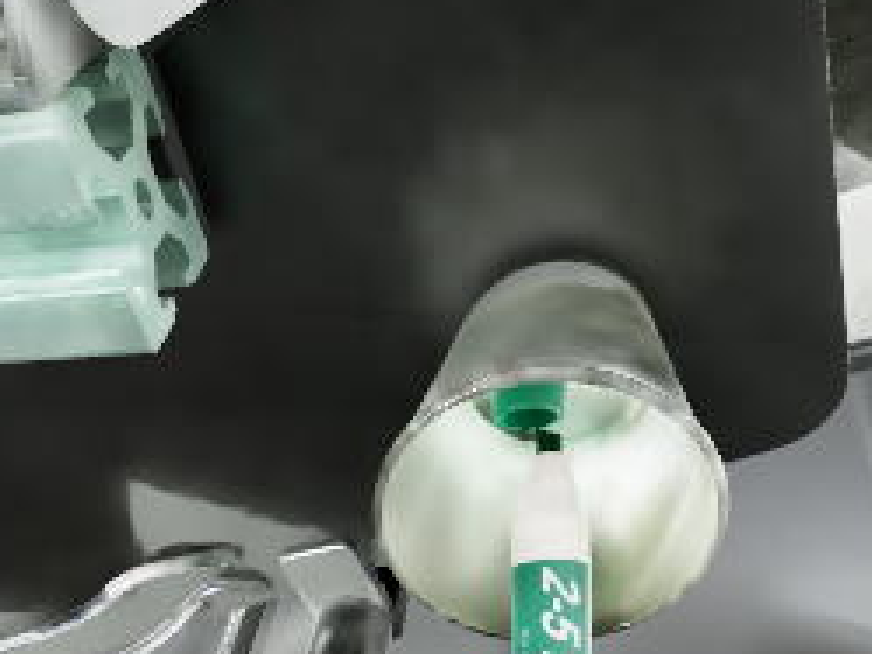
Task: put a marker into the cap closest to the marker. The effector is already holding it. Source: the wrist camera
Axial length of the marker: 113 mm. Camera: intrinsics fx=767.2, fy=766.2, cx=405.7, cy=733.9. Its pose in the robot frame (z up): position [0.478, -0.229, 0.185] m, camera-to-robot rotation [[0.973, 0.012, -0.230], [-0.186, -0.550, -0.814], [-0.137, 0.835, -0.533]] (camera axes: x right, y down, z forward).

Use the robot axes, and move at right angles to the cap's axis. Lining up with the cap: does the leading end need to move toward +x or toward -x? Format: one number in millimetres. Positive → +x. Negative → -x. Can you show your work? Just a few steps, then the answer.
Move to the right ≈ -3.8 mm, along [1.00, -0.05, -0.04]
Move further from the camera ≈ 3.9 mm, along [-0.07, -0.82, -0.56]
x: -3.8 × 1.0 + 3.9 × -0.07 = -4.1 mm
=> -4.1
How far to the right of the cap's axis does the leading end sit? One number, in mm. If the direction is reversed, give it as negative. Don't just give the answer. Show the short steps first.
Leading end at (546, 428), cap at (529, 418)
Gap along the axis ≈ 4.0 mm
Pushed straight in, it lands at (546, 410)
Its miss has a component of 17.2 px to the right
Scale that way ≈ 4.57 px/mm
Offset = 17.2 / 4.57 = 3.8 mm
=> 3.8
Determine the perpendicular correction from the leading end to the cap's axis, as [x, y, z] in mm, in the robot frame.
[-4.0, -3.0, -2.1]
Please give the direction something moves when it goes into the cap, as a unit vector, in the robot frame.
[0.00, 0.57, -0.82]
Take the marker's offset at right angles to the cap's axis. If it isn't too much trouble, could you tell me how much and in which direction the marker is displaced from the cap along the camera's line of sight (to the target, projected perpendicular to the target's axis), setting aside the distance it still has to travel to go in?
3.9 mm toward the camera
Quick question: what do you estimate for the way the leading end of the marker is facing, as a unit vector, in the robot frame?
[-0.02, 0.54, -0.84]
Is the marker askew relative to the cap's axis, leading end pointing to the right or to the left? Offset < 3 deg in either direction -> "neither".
neither
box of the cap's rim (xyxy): [502, 407, 557, 428]
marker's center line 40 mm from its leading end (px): (547, 610)
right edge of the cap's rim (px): (557, 416)
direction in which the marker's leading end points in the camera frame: [0.00, -1.00, 0.02]
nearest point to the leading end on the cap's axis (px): (529, 436)
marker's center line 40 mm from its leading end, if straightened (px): (544, 611)
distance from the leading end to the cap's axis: 5.5 mm
